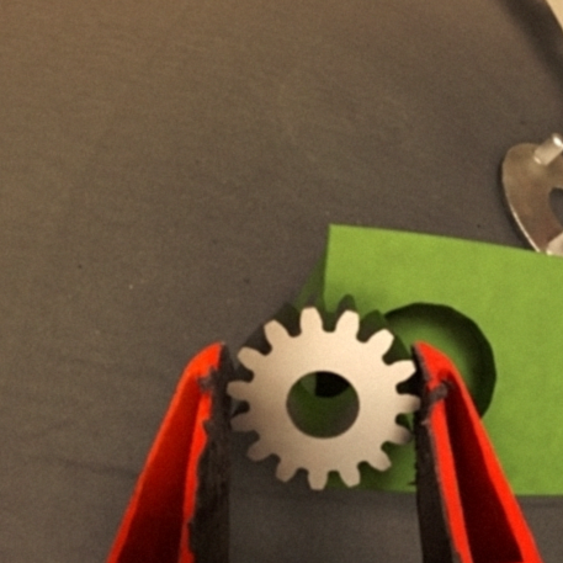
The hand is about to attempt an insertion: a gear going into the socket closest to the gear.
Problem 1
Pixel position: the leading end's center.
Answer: (326, 371)

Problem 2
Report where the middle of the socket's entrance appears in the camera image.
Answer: (425, 378)

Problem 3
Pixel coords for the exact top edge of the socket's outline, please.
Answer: (426, 302)

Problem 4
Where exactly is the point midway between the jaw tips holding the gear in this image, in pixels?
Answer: (325, 364)

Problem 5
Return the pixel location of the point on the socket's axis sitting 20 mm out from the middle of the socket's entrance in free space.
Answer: (440, 390)

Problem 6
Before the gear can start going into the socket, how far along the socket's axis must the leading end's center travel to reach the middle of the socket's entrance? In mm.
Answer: Can't tell exactly when looking along the axis: probably 0 to 14 mm. A side view would help.

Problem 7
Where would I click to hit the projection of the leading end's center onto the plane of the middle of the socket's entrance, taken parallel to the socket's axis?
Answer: (327, 366)

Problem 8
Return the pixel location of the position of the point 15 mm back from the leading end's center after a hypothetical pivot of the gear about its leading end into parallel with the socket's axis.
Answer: (323, 379)

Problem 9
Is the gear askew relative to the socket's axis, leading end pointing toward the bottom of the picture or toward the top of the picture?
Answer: Up

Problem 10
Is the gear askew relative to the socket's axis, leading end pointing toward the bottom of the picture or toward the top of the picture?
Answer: Up

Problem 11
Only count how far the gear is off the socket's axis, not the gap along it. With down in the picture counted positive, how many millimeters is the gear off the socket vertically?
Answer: -3.5 mm

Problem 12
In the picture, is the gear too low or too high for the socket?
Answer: It's too high in the picture.
